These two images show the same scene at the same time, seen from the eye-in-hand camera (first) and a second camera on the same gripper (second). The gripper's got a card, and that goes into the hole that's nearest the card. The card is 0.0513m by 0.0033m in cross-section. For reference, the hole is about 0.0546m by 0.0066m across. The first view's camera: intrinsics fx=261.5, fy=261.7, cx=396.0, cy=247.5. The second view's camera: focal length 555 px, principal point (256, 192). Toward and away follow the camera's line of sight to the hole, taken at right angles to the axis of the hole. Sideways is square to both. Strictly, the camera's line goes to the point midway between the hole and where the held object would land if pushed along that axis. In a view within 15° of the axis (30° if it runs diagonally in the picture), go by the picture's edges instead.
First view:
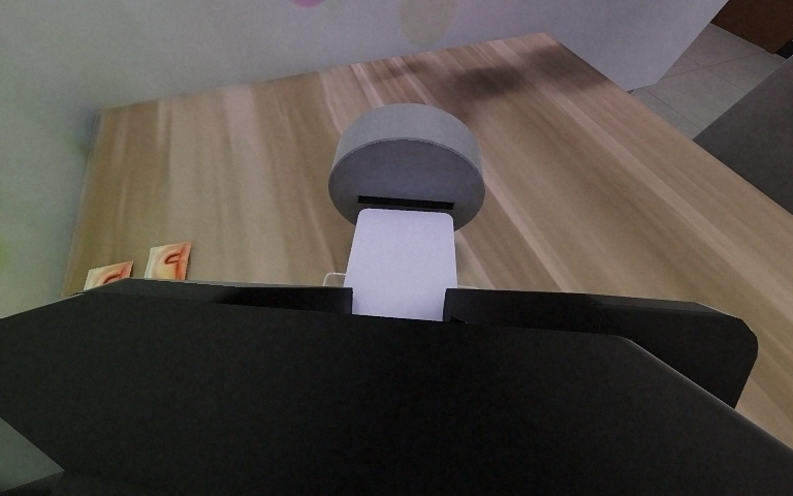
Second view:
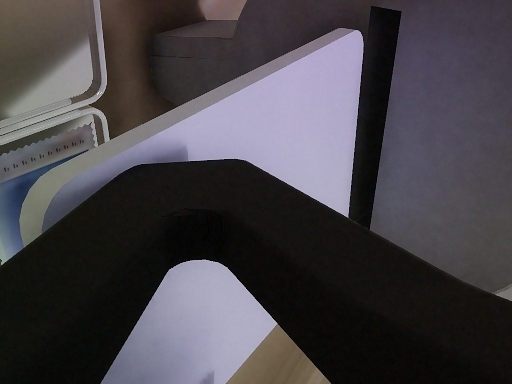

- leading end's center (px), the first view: (405, 212)
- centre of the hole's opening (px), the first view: (405, 202)
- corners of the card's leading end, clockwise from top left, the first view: (362, 208), (449, 213), (448, 217), (363, 212)
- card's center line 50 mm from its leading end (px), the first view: (399, 294)
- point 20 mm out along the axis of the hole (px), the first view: (403, 232)
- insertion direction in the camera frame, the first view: [0.07, -0.87, 0.48]
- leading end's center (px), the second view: (347, 145)
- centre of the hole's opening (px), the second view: (369, 136)
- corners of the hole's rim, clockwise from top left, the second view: (371, 5), (401, 11), (367, 243), (344, 232)
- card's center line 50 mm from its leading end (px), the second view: (205, 267)
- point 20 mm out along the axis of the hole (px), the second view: (317, 170)
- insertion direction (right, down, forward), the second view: [0.64, -0.39, 0.66]
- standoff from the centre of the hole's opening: 5.2 mm
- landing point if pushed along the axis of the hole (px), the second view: (359, 137)
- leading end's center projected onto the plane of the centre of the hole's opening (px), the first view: (406, 205)
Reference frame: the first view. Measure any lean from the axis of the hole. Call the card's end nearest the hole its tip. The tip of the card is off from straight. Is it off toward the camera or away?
away
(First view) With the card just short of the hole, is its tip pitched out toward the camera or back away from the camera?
Back away from the camera
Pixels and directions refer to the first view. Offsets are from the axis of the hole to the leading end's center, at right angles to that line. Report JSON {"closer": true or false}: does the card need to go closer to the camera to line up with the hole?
{"closer": true}
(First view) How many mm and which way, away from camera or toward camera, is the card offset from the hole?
2.2 mm away from the camera.
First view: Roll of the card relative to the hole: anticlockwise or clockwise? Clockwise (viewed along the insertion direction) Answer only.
anticlockwise
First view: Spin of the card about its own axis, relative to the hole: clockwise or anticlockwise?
anticlockwise
